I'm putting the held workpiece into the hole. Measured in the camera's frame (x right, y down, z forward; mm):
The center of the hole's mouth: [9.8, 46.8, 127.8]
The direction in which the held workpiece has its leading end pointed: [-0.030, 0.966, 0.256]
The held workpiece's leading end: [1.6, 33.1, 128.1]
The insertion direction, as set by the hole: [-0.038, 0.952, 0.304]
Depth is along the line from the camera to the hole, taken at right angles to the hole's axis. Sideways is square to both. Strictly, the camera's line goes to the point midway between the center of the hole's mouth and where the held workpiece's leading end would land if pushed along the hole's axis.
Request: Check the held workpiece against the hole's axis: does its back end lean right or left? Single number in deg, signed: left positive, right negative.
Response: +1

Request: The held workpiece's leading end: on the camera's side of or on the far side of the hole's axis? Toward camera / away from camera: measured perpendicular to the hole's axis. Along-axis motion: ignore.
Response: Far side

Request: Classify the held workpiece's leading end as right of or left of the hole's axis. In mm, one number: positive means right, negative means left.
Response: -9

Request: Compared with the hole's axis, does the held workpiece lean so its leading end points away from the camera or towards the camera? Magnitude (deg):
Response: Towards, 3°
